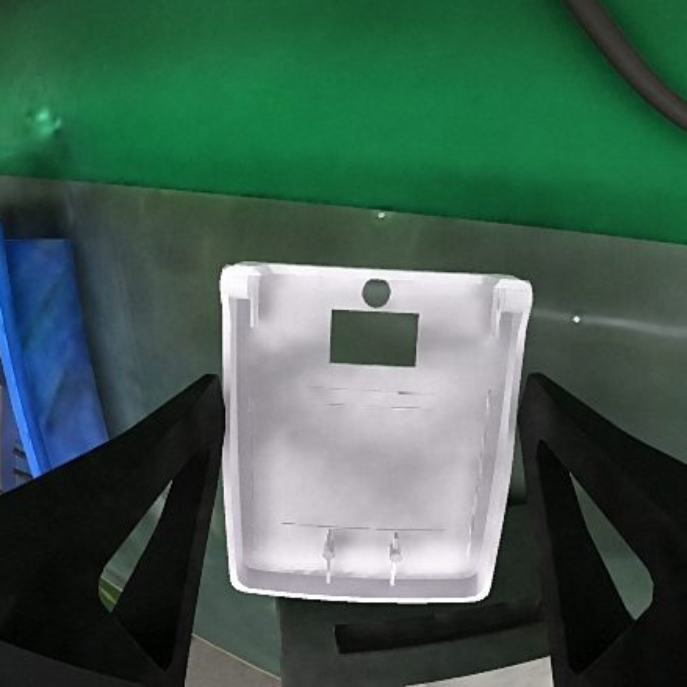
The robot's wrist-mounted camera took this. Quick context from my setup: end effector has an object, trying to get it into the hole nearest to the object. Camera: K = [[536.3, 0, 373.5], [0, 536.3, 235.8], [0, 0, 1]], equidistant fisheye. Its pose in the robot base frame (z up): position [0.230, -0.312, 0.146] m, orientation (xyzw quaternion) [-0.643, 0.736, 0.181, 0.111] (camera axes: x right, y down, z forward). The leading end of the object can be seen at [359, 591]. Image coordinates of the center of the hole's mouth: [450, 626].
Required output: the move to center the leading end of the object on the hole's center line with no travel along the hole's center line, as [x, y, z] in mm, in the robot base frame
[-5.1, -22.5, -18.0]
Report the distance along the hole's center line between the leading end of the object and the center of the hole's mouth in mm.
24.3 mm
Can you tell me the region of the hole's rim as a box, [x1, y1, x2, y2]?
[333, 593, 559, 654]
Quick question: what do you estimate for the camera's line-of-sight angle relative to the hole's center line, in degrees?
40.4
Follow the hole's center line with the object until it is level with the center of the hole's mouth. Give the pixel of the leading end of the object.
[356, 643]
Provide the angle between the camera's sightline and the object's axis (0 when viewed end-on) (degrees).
48.9
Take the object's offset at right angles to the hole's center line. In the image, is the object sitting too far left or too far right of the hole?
Left
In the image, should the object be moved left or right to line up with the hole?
Right
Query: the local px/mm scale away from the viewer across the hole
2.3
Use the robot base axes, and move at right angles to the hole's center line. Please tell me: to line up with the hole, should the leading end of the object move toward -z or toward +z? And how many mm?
18.0 mm -z
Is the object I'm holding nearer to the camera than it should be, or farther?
It's nearer than it should be.
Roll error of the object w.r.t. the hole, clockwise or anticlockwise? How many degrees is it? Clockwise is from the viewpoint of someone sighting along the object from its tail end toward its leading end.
10.2 deg clockwise
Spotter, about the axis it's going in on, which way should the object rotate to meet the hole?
Counterclockwise
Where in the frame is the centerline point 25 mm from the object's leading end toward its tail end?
[364, 518]
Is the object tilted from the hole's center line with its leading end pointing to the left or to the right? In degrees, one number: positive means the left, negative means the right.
-1.1
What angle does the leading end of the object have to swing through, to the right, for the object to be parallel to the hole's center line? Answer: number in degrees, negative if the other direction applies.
-1.1
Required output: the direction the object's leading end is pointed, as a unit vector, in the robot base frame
[-0.98, 0.18, 0.09]
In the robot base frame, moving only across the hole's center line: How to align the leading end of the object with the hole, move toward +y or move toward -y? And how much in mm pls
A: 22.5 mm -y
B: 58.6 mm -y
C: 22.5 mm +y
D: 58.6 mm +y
A
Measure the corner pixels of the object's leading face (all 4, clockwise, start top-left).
[241, 570], [478, 580], [484, 601], [234, 591]
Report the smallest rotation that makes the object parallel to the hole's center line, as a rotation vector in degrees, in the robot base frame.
[-1, -5, -3]
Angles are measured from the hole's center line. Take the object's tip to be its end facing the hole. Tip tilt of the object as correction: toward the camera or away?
As correction, the tip should be tilted 5.8° away from the camera.
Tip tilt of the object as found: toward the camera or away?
As found, the tip is tilted 5.8° toward the camera.
